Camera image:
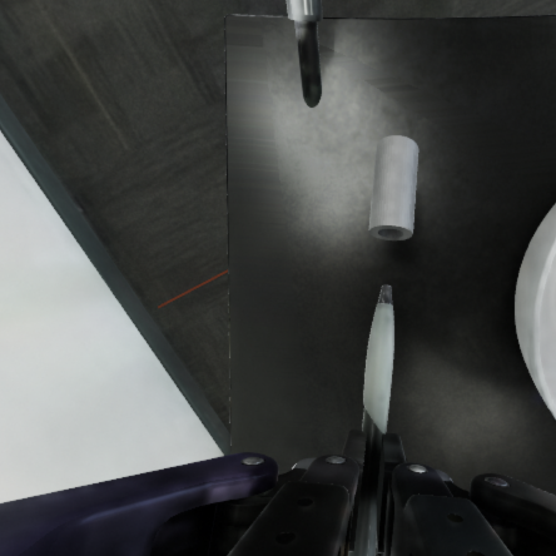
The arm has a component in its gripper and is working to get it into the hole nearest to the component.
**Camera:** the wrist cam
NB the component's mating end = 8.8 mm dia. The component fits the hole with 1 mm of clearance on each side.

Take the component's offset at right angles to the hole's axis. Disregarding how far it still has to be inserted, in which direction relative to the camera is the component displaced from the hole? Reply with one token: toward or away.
away
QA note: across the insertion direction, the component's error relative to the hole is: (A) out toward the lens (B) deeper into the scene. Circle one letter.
B
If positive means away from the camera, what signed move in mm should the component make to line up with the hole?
-6 mm
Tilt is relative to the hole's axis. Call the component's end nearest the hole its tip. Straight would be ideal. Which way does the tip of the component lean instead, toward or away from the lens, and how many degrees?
Away from the lens, 6°
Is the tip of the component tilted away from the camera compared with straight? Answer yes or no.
yes
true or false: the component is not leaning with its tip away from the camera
false
